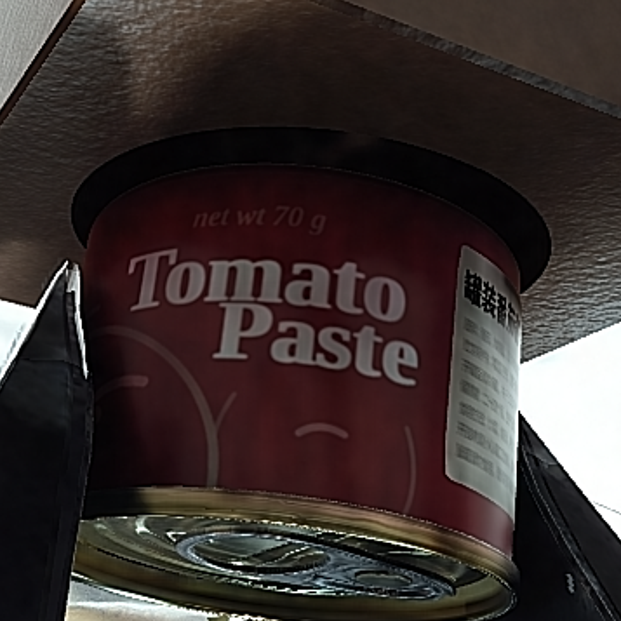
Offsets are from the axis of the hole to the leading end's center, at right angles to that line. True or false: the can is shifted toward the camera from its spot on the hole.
False
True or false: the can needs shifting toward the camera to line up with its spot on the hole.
True
